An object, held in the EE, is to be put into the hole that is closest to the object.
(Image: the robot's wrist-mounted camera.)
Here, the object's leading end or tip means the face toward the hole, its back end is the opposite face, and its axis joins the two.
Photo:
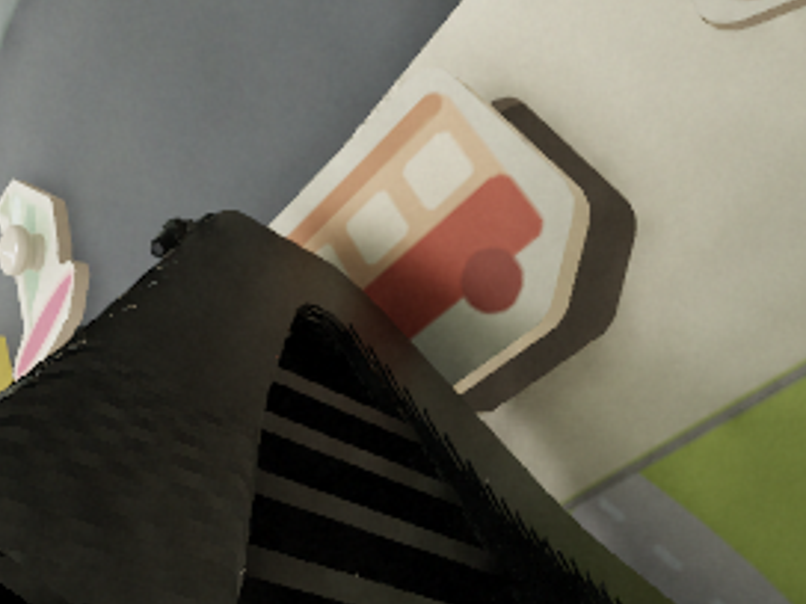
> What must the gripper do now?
Swing the object's back end 8° farther from the camera, pivoting on its leading end. Then guide it straight in.

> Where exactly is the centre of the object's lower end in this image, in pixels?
(320, 344)

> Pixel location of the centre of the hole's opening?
(386, 346)

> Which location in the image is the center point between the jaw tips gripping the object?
(240, 290)

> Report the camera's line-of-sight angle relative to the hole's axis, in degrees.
41°

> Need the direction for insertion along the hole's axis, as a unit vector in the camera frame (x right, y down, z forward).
[0.74, 0.05, 0.67]

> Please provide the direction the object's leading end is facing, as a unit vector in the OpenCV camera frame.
[0.64, 0.07, 0.76]

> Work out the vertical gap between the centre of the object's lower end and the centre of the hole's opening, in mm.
10.5 mm

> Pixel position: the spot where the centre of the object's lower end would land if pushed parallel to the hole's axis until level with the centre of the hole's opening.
(383, 344)
